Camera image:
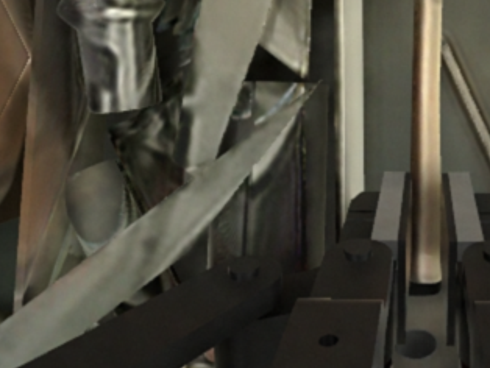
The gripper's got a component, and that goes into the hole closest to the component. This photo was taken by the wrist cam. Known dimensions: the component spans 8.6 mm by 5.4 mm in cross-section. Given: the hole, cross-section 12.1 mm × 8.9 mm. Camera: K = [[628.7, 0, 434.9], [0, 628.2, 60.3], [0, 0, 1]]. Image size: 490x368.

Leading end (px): [425, 278]
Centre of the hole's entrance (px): [417, 284]
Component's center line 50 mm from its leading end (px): [428, 87]
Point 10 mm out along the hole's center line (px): [417, 250]
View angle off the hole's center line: 54 degrees
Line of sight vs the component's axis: 57 degrees
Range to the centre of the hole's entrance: 17.0 cm
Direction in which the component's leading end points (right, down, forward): [-0.02, 0.97, 0.24]
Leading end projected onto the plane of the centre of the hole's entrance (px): [425, 289]
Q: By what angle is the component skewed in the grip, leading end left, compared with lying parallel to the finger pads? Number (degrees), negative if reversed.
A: 0
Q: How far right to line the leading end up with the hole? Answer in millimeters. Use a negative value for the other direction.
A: -1.9
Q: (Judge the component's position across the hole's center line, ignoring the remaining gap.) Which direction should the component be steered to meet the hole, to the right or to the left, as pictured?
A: It should be steered to the left.
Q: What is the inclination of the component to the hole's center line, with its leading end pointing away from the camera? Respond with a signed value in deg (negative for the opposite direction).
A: -2
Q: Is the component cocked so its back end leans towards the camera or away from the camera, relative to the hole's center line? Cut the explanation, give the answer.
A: Away
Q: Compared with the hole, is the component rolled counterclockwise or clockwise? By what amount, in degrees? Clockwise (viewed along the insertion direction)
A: Counterclockwise, 1 degree
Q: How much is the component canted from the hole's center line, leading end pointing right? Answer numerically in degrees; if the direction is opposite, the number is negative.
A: -1
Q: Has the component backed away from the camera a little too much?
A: No
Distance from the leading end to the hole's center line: 2.8 mm
